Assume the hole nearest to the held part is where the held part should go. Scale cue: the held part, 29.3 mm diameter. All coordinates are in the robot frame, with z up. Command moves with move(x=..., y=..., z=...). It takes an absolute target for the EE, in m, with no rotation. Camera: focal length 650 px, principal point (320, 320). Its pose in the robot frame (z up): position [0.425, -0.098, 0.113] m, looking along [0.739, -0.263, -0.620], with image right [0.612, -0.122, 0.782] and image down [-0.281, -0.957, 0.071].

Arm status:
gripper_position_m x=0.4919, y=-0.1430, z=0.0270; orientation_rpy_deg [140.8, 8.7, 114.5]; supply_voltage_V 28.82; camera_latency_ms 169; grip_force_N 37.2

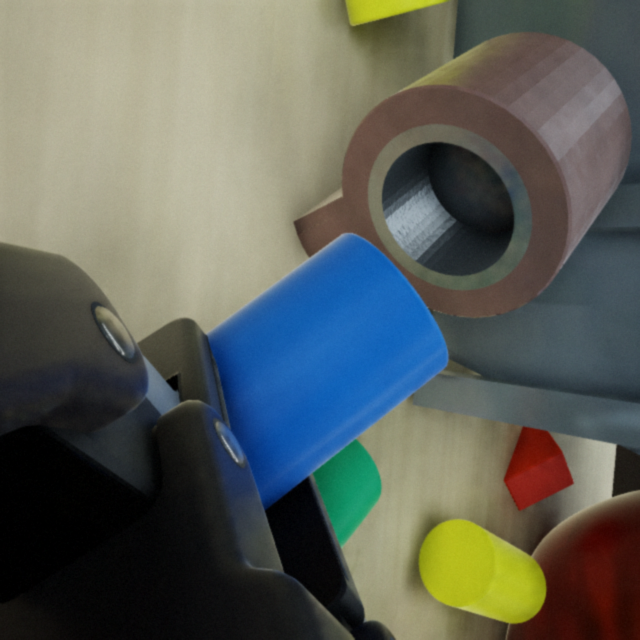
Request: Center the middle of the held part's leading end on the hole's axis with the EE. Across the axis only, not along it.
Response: move(x=0.4916, y=-0.1420, z=0.0193)
